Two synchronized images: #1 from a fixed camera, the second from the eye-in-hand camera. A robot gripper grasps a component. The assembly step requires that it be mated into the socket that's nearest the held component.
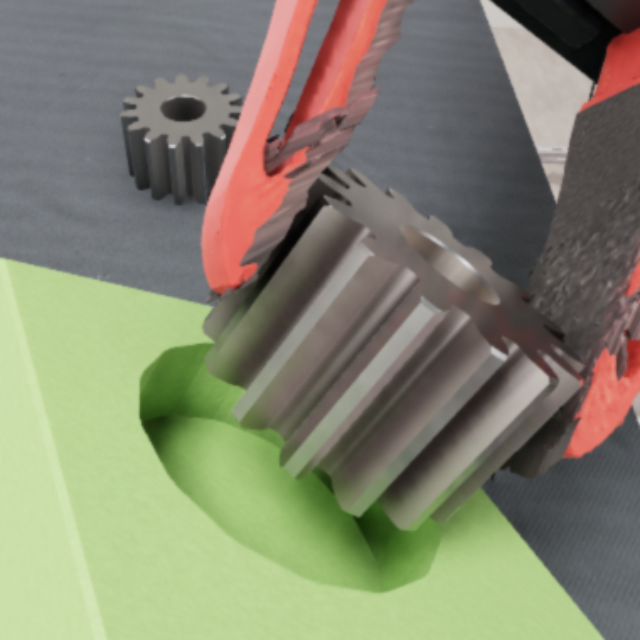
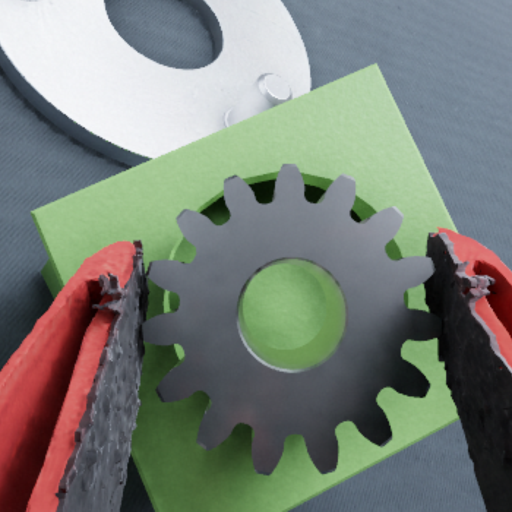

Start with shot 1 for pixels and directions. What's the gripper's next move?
Swing the component's back end 5 deg left, pivoting on its leading end. Shift the component 2.3 mm toward the camera. Then slide it straight in.
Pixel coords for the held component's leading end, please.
(332,404)
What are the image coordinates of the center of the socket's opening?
(295,448)
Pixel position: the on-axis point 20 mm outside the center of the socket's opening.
(370,336)
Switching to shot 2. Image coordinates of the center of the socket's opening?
(288,293)
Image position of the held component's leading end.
(284,306)
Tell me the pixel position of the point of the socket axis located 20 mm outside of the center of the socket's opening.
(304,301)
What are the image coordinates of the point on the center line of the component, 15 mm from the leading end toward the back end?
(288,310)
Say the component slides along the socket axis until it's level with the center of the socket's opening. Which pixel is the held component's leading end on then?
(279,302)
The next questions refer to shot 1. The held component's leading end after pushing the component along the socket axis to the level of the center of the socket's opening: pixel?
(304,445)
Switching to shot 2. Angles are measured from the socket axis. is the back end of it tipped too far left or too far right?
left
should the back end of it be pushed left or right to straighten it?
right
